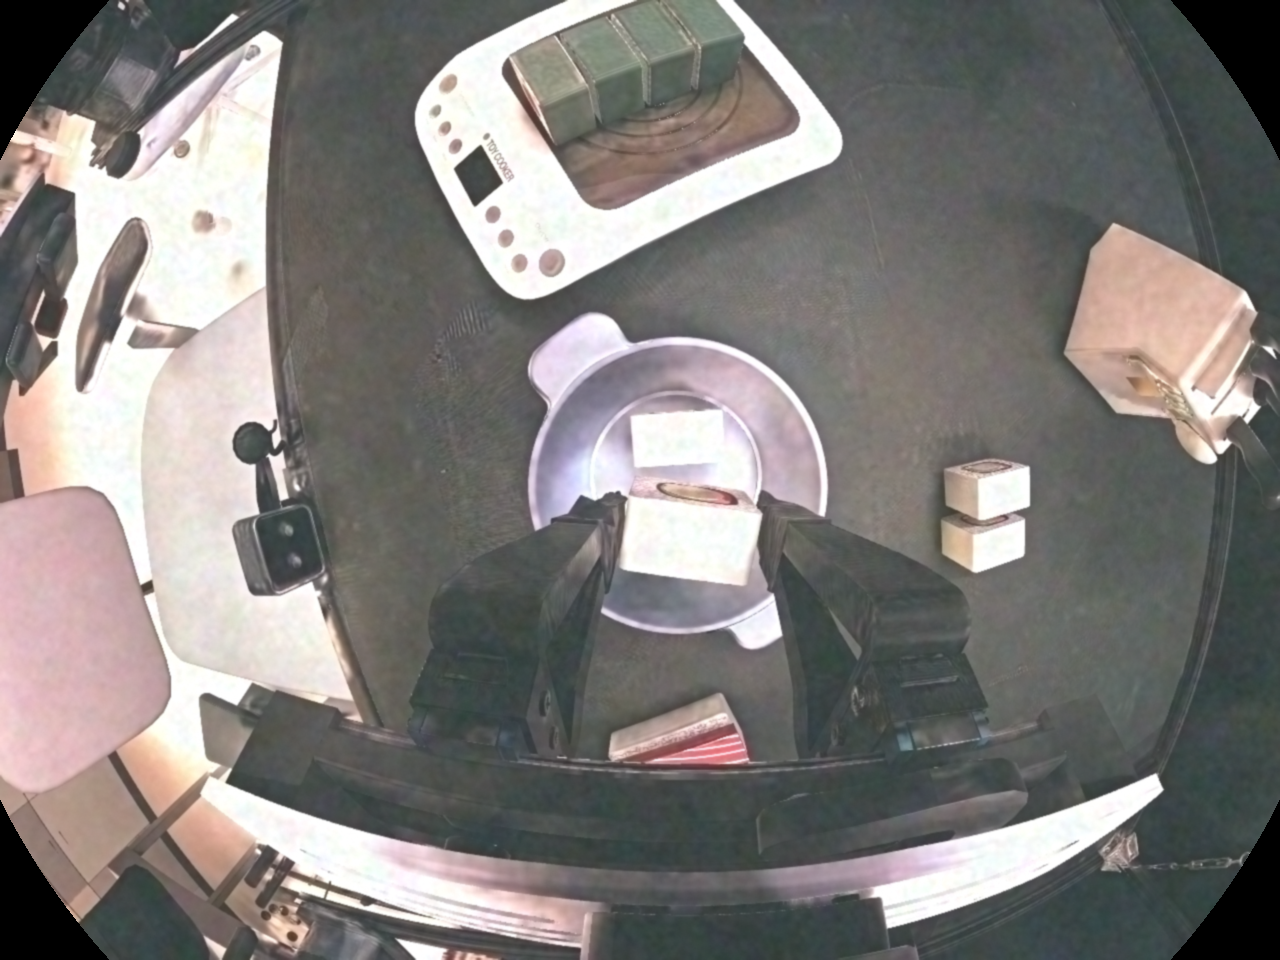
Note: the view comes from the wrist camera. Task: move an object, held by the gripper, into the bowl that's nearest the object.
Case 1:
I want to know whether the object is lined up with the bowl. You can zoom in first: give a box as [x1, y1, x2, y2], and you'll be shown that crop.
[400, 190, 930, 720]
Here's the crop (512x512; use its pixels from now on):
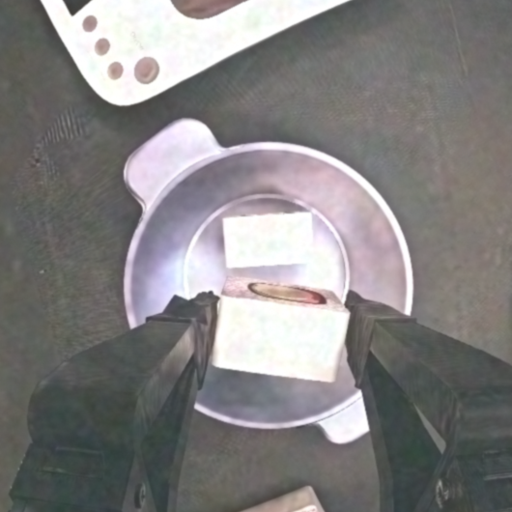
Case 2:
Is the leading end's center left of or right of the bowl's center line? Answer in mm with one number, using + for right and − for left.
0.3
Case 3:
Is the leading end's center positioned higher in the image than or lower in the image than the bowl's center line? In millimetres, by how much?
2.2 mm lower
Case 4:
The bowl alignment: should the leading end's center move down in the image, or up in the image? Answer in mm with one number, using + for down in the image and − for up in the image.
-2.2
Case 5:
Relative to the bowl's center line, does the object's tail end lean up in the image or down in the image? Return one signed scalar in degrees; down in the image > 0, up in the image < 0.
0
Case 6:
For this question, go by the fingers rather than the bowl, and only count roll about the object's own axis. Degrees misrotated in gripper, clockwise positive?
+7°
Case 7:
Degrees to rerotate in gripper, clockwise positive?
-7°
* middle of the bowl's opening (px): (271,294)
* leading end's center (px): (275,311)
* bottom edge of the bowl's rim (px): (268,424)
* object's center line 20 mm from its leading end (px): (279,326)
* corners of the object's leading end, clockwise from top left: (228,274), (331,289), (321,346), (219,332)
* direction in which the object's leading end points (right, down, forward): [0.03, -0.16, 0.99]
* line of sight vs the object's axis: 14°
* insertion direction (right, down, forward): [0.03, -0.16, 0.99]
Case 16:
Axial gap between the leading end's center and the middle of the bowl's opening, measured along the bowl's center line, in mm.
Unclear from nearly end-on: probably 9 to 29 mm. A look from the side would settle it.
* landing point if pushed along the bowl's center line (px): (272,299)
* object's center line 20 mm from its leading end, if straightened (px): (279,326)
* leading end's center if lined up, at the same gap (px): (274,305)
